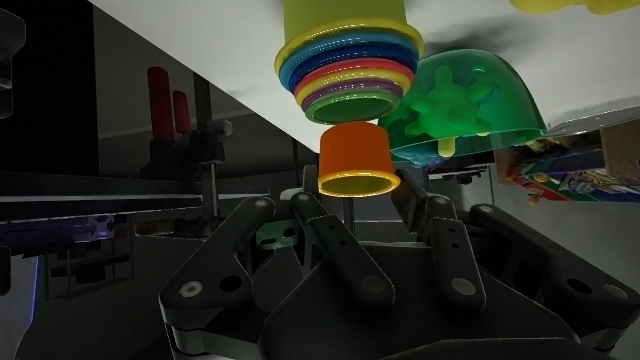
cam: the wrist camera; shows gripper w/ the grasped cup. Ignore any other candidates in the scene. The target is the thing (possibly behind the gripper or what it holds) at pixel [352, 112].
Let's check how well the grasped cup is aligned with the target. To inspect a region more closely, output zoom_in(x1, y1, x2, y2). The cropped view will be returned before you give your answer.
zoom_in(250, 70, 400, 220)
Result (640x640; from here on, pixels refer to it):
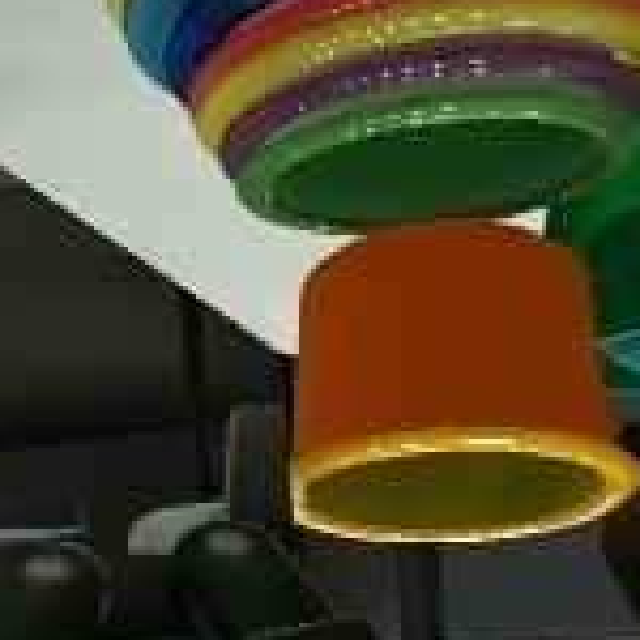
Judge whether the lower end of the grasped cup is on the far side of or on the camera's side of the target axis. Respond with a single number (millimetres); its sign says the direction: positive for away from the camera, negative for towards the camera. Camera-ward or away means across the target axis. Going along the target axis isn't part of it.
+13
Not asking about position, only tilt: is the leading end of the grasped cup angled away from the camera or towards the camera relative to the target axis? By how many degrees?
Away, 14 degrees
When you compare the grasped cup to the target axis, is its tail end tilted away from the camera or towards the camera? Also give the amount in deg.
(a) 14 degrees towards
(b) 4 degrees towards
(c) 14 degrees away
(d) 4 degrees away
a
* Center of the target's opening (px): [435, 183]
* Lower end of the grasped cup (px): [440, 280]
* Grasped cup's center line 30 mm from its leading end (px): [450, 474]
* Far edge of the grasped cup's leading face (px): [445, 334]
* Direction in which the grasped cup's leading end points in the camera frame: [-0.01, -0.95, 0.30]
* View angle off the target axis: 73 degrees
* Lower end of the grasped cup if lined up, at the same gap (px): [443, 260]
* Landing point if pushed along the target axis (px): [433, 208]
